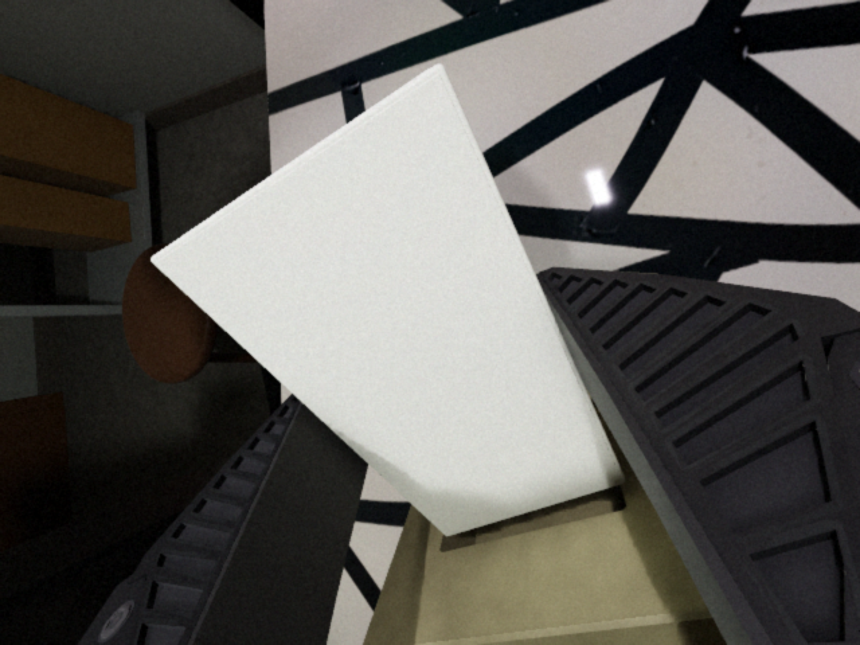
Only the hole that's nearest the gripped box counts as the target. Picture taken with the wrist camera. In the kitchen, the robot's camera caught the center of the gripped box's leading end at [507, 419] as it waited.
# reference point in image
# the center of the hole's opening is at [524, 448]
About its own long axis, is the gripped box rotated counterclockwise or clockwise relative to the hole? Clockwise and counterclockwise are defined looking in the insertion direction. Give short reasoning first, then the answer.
Across its leading end, its midline runs from [440, 444] to [581, 391]
Matched to the hole, that would run from [440, 437] to [584, 398]
So it's rolled about 7° counterclockwise
Final answer: Counterclockwise

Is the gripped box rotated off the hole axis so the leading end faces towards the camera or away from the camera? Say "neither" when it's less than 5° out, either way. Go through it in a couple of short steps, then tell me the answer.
If it were straight, the gripped box would be seen about 61° from end-on
It's seen about 42° from end-on
Its tail end leans 61 - 42 = 19° towards the camera, so its leading end points away from the camera
Final answer: Away

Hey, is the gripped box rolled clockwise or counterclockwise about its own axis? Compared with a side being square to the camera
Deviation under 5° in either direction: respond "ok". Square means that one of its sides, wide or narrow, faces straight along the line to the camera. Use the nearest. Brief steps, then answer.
Across its leading end, its midline runs from [440, 444] to [581, 391]
Square to the camera, that would run from [443, 459] to [571, 378]
So it's rolled about 15° clockwise
Final answer: Clockwise

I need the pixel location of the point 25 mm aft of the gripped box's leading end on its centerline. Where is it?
[479, 377]

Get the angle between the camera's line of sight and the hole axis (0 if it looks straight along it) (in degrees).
56

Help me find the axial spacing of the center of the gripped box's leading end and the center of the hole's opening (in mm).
14.3

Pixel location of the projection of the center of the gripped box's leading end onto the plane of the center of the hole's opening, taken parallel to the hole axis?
[525, 447]

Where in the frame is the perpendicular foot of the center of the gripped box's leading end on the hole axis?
[506, 419]
